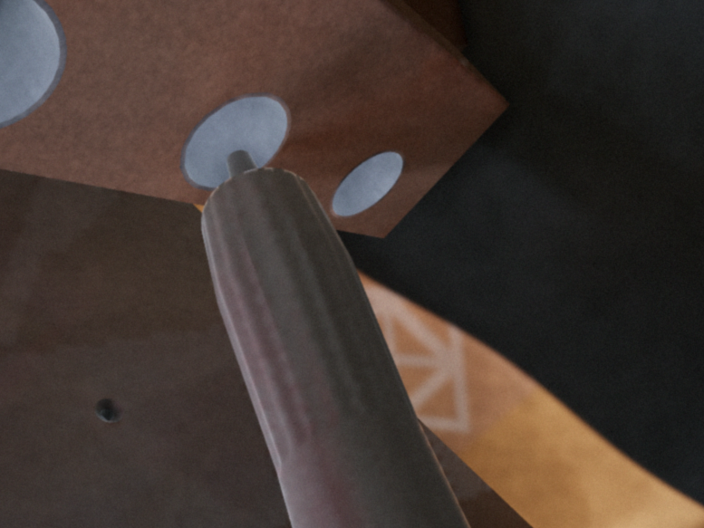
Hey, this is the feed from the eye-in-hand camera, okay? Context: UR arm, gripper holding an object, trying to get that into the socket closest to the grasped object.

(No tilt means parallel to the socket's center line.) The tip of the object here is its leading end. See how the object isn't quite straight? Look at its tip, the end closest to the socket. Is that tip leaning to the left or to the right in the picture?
Right
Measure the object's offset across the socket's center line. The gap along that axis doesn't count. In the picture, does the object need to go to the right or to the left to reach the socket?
It needs to go to the right.
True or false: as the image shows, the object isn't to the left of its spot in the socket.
False
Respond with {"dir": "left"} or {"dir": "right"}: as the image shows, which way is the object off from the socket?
{"dir": "left"}
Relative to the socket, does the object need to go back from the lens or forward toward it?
Back from the lens, 1 mm.
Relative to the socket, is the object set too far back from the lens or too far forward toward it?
Too far forward toward the lens, 1 mm.
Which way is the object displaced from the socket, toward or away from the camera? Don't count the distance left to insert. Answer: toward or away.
toward
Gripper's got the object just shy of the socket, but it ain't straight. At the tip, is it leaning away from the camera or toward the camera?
Away
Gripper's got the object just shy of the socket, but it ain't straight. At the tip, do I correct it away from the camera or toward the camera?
Toward
